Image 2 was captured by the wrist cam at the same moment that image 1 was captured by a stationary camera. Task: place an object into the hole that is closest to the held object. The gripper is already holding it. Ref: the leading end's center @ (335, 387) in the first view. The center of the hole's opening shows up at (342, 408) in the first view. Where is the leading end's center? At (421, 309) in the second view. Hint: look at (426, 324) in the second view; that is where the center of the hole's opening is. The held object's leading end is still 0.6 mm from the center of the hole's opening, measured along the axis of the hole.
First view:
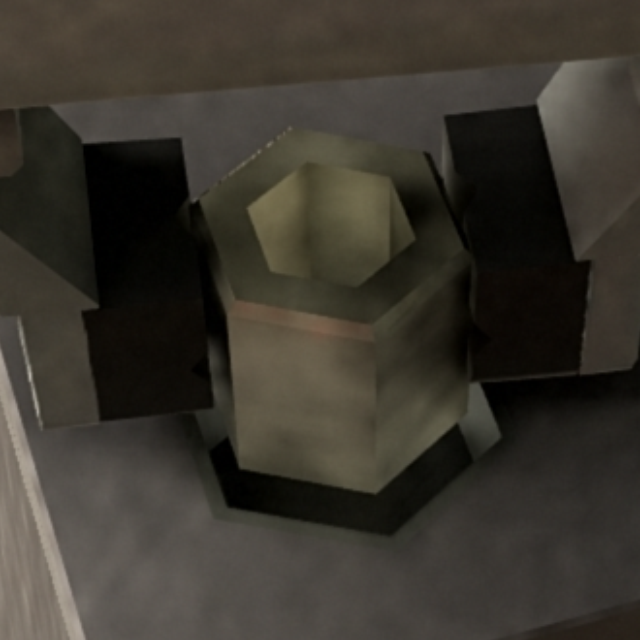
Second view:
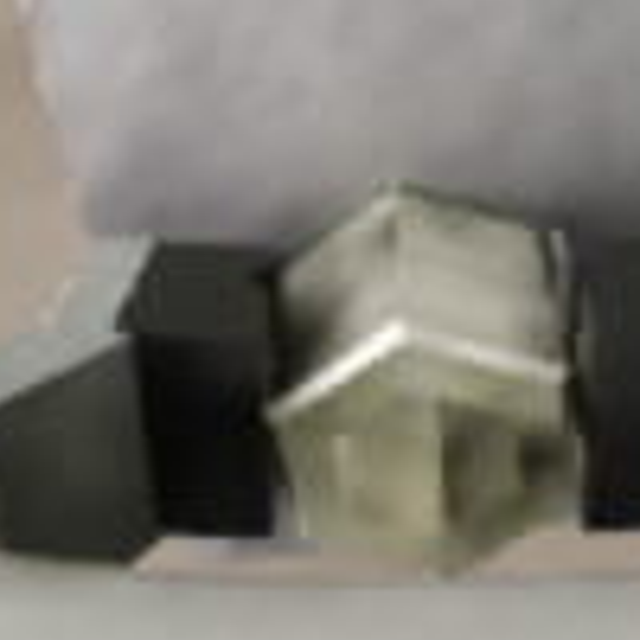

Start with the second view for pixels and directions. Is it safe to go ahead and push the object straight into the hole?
Not yet. Move the object 2 mm further from the camera. Then guide it straight in.
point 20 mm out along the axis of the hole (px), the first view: (338, 266)
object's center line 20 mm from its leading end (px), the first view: (331, 239)
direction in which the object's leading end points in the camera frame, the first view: [-0.09, 0.54, 0.83]
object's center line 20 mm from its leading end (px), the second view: (428, 451)
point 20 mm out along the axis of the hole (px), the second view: (430, 471)
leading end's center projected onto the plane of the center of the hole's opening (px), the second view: (421, 305)
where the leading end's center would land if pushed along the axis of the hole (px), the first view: (335, 391)
